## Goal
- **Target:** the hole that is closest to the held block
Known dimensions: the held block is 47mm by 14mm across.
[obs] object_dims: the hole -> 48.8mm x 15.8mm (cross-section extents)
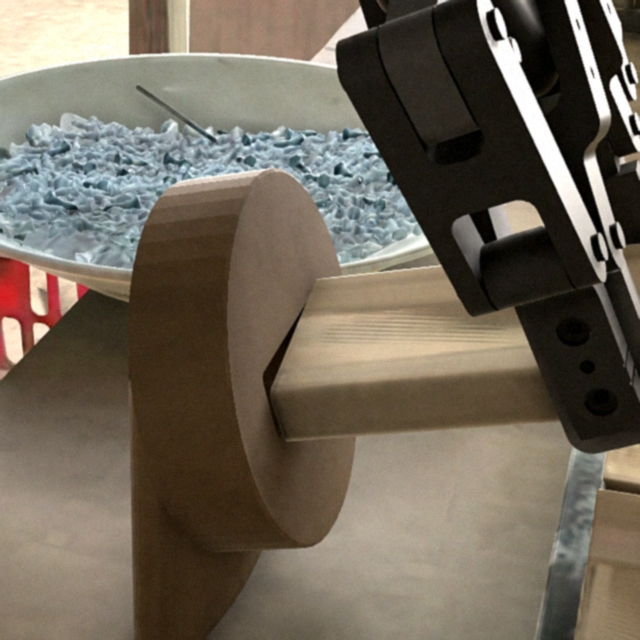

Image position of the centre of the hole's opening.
(299, 356)
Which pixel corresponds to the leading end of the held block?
(301, 356)
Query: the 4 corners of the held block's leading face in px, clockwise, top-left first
(315, 276), (330, 325), (285, 444), (267, 392)
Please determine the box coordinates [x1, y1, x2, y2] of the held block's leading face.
[267, 276, 330, 444]
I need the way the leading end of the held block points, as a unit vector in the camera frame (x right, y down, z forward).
[-0.94, 0.10, 0.32]
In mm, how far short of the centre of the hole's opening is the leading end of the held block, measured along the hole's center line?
0 mm
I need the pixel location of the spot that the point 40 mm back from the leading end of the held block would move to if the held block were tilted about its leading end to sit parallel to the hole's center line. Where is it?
(472, 341)
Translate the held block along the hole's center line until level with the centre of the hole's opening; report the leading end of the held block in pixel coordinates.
(300, 356)
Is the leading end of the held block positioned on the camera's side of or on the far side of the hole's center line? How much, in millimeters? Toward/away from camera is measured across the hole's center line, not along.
far side, 1 mm
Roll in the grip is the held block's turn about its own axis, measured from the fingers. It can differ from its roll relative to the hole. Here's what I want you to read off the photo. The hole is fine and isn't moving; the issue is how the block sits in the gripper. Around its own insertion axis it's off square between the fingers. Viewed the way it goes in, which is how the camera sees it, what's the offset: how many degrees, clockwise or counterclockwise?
6.3 degrees counterclockwise
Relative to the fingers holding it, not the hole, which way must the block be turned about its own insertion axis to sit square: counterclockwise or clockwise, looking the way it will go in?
Clockwise
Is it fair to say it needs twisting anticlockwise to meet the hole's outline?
No
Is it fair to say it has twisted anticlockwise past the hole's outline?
Yes
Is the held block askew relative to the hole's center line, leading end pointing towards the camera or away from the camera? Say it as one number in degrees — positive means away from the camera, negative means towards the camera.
-0.1
